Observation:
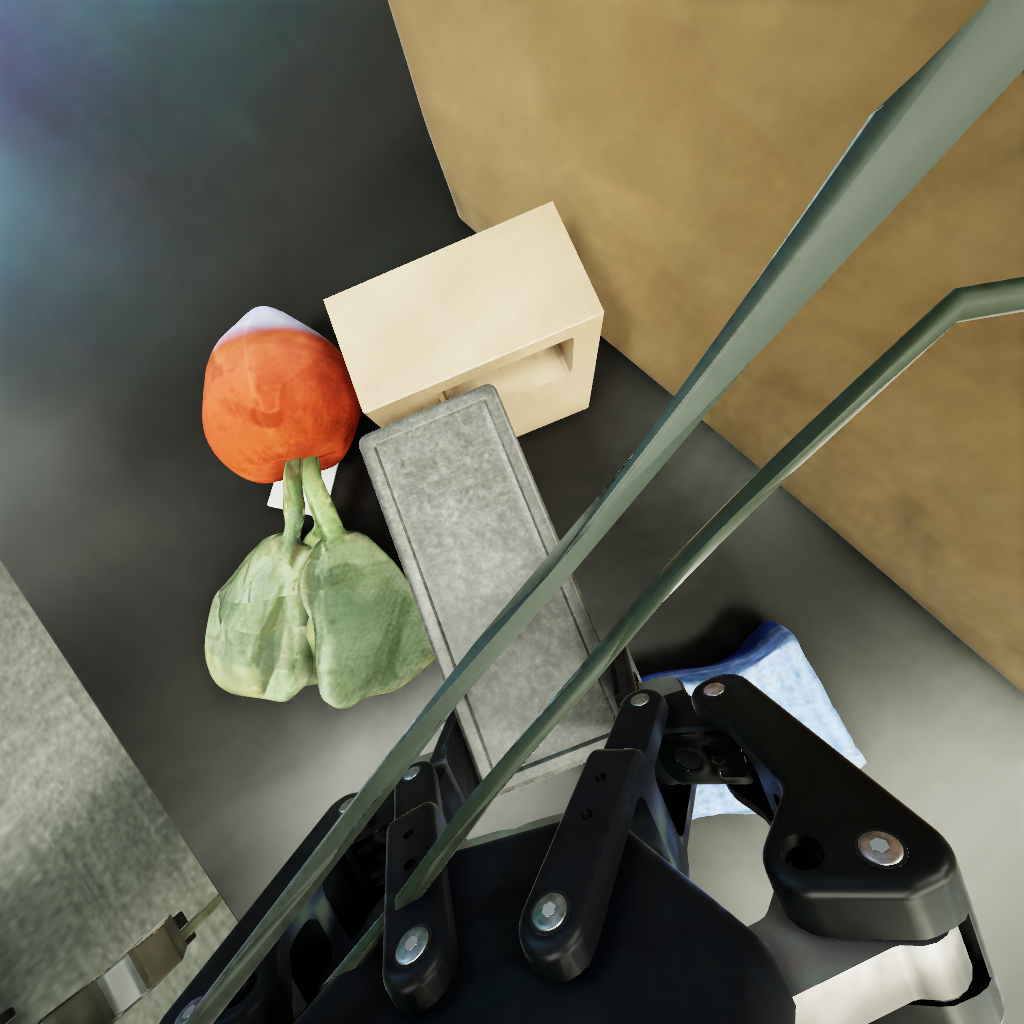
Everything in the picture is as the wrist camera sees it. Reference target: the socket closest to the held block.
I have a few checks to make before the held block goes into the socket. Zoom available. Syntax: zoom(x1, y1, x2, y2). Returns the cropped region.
zoom(90, 310, 720, 940)
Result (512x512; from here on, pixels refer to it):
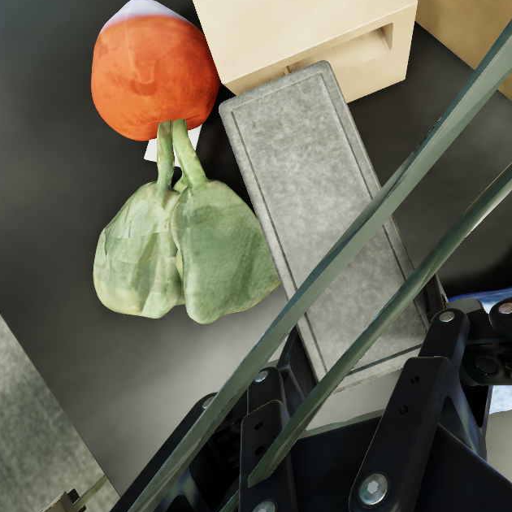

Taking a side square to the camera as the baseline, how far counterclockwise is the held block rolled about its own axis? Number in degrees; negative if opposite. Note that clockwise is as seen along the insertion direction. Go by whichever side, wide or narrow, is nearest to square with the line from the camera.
+7

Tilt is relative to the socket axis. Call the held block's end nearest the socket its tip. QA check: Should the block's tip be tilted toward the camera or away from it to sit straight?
The tip should be tilted 2° away from the camera.

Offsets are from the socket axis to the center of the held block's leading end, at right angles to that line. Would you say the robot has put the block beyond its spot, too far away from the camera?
No

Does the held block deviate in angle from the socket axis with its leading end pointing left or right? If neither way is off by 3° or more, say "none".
none
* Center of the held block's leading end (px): x=279, y=90
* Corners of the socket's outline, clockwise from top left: x=281, y=68, x=393, y=21, x=391, y=51, x=296, y=90
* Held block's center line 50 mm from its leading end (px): x=317, y=188
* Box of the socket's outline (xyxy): [281, 21, 393, 90]
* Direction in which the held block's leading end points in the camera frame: [-0.37, -0.92, 0.14]

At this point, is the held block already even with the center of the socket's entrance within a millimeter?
No
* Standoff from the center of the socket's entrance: 7 mm
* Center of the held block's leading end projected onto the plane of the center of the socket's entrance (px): x=274, y=76
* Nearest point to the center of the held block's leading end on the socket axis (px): x=345, y=71
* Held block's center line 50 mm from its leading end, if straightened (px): x=316, y=188
